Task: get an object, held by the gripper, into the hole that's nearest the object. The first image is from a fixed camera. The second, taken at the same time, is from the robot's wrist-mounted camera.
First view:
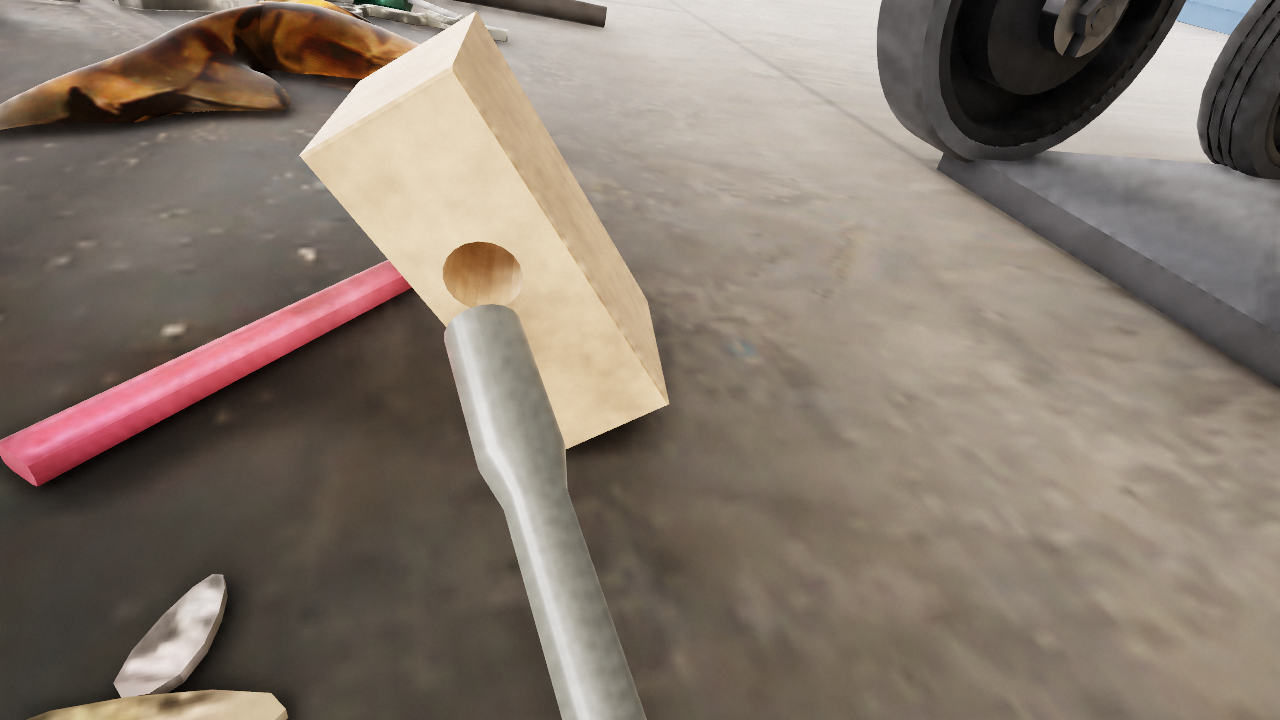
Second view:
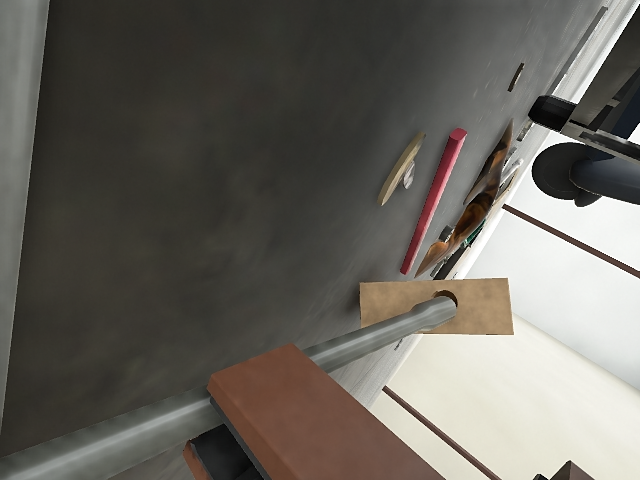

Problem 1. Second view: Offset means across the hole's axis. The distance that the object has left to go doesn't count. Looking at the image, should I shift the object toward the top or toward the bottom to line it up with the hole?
Shift it toward the top of the image.
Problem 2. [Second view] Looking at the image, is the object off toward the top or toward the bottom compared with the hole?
It's off toward the bottom of the image.
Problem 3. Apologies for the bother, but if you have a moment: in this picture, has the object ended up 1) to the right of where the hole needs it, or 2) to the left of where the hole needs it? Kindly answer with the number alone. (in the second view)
1
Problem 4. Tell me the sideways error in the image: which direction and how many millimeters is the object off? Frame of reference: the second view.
Right, 1 mm
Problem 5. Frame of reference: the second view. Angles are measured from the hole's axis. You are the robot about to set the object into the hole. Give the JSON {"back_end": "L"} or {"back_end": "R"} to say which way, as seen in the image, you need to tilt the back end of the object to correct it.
{"back_end": "R"}
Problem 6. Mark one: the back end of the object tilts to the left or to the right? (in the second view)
left
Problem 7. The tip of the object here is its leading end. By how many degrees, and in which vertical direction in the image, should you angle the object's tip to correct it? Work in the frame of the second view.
7° down
